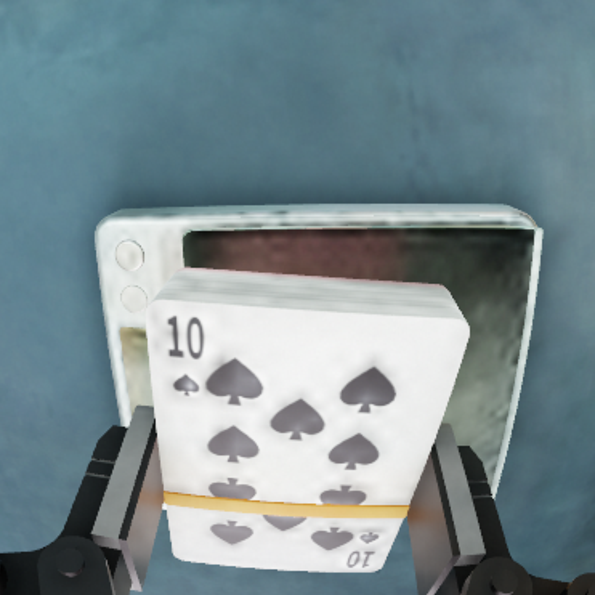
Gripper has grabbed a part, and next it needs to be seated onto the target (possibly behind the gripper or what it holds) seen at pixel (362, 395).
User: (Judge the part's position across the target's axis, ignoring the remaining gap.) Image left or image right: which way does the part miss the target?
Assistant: Image left

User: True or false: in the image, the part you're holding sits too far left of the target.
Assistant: True

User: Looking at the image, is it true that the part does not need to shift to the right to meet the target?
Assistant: No

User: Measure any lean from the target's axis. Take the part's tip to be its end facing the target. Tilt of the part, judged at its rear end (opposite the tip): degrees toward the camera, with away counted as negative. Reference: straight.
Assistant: -11°

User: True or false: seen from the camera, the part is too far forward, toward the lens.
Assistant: True

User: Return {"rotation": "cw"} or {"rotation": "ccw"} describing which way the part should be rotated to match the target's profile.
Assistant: {"rotation": "ccw"}

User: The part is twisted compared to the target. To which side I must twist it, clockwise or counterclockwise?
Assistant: Counterclockwise

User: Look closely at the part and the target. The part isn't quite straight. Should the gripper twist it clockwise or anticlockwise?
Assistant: anticlockwise
